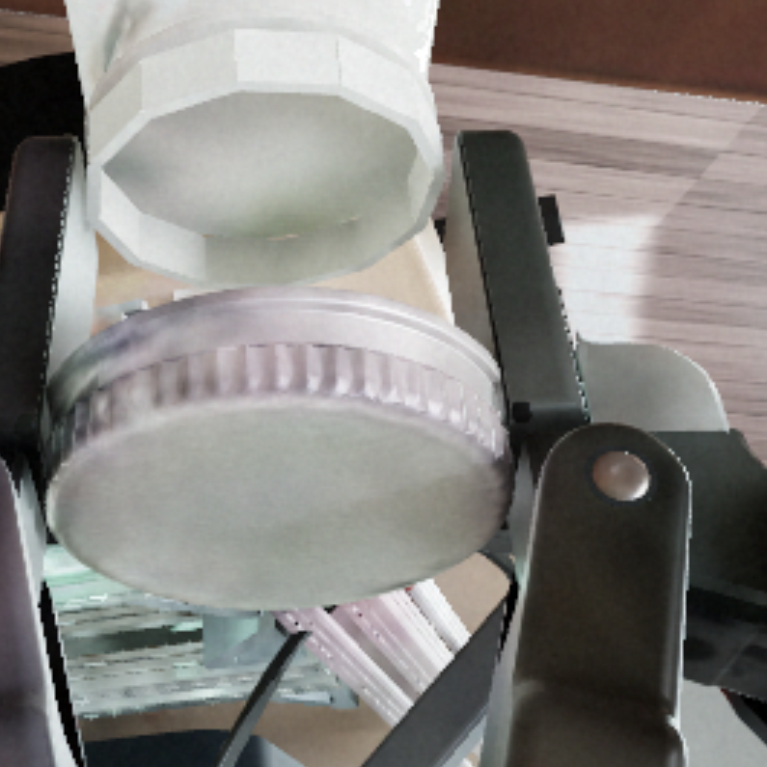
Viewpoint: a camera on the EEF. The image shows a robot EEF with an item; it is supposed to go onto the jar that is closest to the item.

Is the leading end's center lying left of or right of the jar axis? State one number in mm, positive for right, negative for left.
-0.3
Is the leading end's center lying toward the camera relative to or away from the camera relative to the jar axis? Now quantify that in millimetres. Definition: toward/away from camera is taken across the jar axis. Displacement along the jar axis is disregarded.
away, 0.2 mm
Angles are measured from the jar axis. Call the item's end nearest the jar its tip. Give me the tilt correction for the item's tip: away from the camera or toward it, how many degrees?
Toward the camera, 5°
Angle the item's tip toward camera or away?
toward
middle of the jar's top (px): (264, 198)
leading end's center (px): (274, 421)
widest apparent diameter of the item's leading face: 469 px
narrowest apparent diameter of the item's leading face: 244 px
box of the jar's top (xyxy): [85, 80, 443, 291]
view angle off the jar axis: 55°
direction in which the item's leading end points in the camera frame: [-0.03, -0.78, 0.63]
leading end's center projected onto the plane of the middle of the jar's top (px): (261, 199)
